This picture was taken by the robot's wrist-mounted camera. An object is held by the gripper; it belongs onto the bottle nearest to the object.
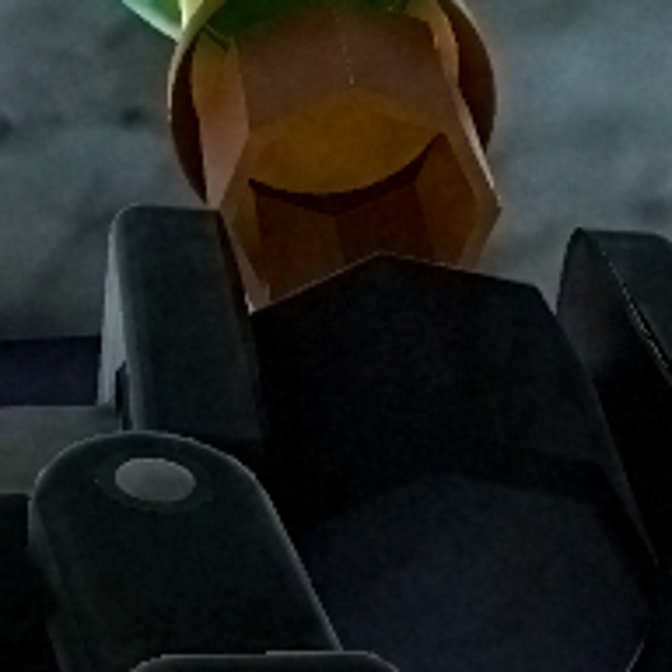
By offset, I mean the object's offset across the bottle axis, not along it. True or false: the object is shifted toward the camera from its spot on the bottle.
True

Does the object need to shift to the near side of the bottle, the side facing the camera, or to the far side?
far

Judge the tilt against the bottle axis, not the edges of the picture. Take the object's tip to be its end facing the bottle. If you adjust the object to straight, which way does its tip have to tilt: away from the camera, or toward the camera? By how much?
Away from the camera, 4 degrees
